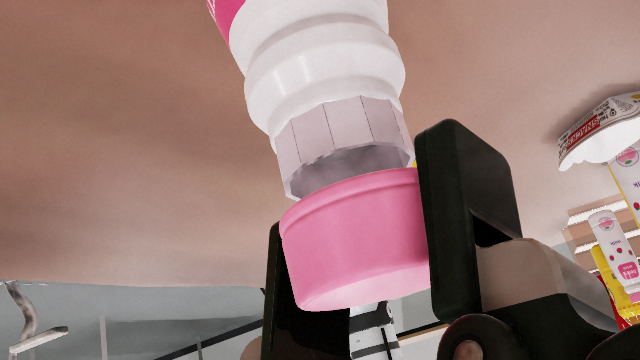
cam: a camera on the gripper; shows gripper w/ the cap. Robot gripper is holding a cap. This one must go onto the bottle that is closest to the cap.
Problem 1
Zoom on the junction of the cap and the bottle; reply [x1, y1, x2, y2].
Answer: [200, 30, 500, 330]
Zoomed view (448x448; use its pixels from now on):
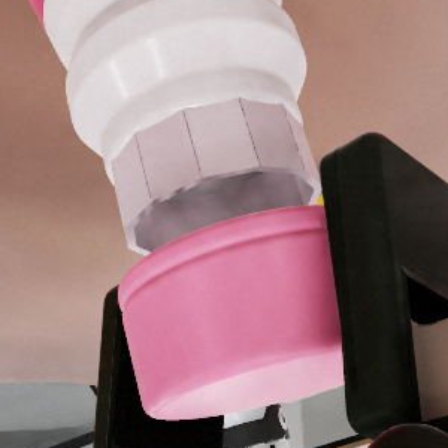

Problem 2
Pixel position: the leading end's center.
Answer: (245, 261)

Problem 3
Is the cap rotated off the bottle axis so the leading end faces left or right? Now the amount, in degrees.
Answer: 0.5 degrees right

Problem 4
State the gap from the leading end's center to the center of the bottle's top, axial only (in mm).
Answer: 11.2

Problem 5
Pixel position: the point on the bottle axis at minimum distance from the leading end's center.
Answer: (241, 280)

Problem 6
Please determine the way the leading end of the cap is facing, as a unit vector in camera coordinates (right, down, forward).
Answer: [-0.22, -0.90, 0.38]

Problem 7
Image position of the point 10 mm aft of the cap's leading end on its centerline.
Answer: (263, 324)

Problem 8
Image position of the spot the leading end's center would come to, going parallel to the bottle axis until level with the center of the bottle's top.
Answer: (226, 196)

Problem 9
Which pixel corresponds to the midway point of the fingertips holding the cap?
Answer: (262, 239)

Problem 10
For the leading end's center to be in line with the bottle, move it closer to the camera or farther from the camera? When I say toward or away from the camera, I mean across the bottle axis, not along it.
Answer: farther

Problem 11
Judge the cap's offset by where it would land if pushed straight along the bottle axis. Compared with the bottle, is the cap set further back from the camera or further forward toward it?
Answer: Further forward

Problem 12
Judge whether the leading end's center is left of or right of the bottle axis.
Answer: right

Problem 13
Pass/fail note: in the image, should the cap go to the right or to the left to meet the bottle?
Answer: To the left

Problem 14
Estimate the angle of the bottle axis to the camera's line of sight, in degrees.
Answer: 67.5
